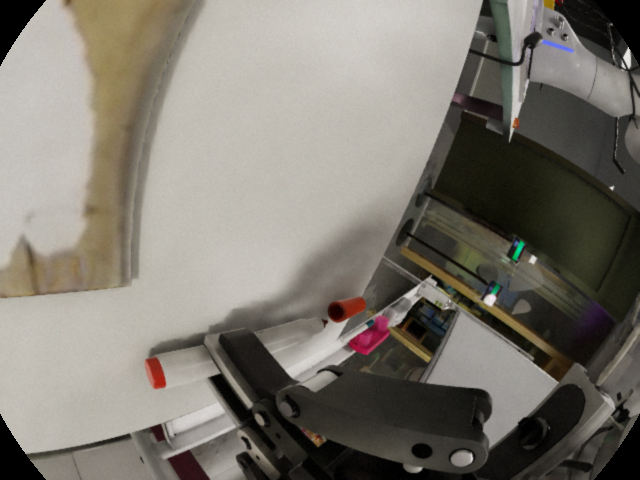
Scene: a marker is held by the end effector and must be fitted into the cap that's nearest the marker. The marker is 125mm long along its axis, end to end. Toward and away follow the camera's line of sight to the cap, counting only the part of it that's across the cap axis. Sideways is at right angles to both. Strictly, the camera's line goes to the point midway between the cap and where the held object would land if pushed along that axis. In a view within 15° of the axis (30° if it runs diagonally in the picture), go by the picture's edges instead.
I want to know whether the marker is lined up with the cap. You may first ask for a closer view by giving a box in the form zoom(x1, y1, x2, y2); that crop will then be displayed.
zoom(280, 260, 380, 360)
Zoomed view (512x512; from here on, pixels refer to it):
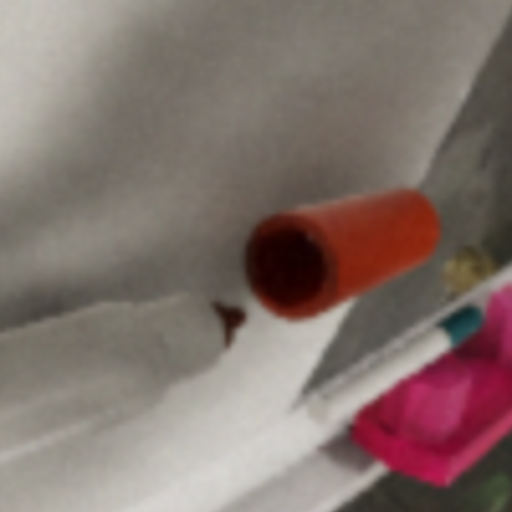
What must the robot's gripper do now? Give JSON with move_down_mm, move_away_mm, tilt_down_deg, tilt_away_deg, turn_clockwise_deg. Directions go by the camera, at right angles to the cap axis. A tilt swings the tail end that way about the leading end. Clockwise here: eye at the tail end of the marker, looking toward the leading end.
{"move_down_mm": -4.1, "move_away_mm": -4.1, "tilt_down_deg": -1, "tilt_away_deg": -1, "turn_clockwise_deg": 0}
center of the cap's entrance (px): [288, 267]
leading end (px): [245, 313]
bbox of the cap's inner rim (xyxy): [254, 227, 324, 307]
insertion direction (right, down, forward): [0.59, 0.05, 0.81]
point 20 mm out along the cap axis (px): [207, 295]
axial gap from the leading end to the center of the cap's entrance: 8 mm
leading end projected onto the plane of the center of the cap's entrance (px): [276, 301]
